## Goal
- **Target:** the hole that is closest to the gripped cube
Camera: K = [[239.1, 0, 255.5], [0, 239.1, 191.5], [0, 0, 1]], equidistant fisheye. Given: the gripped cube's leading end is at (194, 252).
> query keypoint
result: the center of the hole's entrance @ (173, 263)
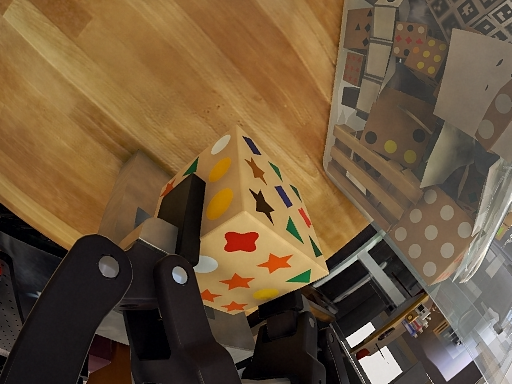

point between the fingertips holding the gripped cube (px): (234, 220)
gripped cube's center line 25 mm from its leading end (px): (227, 231)
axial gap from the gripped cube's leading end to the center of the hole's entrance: 22 mm
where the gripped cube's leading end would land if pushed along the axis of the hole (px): (167, 273)
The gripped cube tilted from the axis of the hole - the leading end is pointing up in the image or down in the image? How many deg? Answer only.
4° up
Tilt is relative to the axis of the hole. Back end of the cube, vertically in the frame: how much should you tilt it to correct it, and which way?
4°, up
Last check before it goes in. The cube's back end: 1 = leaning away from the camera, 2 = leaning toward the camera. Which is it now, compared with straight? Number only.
2
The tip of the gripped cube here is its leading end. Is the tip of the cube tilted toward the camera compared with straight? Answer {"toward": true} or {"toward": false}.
{"toward": false}
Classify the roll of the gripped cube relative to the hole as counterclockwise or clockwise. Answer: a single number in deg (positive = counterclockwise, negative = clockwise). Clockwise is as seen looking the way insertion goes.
-1
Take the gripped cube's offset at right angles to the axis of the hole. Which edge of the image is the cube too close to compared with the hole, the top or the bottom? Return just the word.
bottom
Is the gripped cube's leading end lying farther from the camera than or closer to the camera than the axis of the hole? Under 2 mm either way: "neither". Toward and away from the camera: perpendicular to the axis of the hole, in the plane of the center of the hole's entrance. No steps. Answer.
closer
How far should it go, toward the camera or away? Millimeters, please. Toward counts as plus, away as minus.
-12 mm
